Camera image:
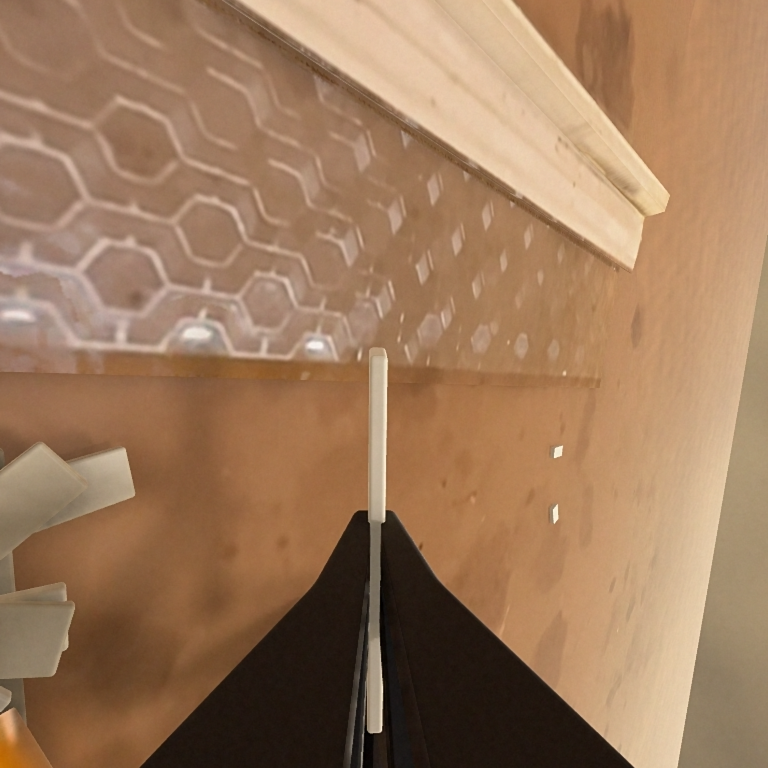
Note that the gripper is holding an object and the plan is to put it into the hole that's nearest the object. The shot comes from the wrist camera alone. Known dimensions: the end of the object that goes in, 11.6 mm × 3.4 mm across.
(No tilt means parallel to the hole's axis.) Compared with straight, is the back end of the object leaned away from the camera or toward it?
Toward the camera
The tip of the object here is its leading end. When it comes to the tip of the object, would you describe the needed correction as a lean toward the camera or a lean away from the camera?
Toward
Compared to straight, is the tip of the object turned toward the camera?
No
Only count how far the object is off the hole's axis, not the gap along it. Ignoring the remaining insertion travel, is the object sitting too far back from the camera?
Yes.
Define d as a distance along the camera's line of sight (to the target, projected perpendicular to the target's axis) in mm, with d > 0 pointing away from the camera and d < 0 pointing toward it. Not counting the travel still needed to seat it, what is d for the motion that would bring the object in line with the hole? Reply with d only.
-3
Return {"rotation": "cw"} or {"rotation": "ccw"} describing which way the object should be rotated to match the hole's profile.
{"rotation": "ccw"}
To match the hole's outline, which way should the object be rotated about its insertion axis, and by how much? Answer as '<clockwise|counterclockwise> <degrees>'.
counterclockwise 10
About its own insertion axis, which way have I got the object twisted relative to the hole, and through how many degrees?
Clockwise, through 10 degrees.
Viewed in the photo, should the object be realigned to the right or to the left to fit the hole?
Left
